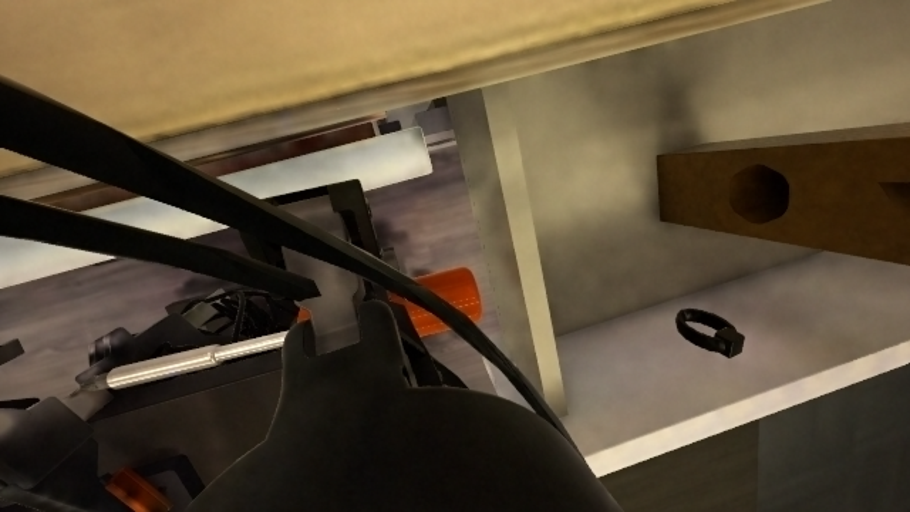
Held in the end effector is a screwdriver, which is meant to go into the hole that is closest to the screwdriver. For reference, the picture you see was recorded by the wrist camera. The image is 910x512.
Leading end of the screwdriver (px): (476, 293)
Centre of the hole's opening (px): (756, 194)
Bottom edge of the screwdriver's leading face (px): (482, 318)
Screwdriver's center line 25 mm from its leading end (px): (428, 304)
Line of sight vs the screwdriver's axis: 83 deg
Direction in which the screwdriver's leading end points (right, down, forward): [0.97, -0.22, 0.08]
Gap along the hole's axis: 164.2 mm
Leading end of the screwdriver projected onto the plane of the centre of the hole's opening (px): (758, 214)
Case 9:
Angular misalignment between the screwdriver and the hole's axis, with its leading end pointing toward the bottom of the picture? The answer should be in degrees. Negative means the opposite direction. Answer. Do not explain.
2
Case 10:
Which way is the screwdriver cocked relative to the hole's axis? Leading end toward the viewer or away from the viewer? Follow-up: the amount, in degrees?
Toward, 1 deg
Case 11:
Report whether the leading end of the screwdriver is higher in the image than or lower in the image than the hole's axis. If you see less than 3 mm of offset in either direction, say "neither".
Lower
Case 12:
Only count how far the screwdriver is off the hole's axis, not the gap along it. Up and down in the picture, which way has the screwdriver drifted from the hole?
Down
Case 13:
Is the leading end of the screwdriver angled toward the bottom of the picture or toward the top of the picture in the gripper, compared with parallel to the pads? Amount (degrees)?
Down, 1 deg
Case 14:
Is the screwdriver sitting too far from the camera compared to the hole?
Yes
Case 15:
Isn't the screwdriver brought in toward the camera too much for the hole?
No
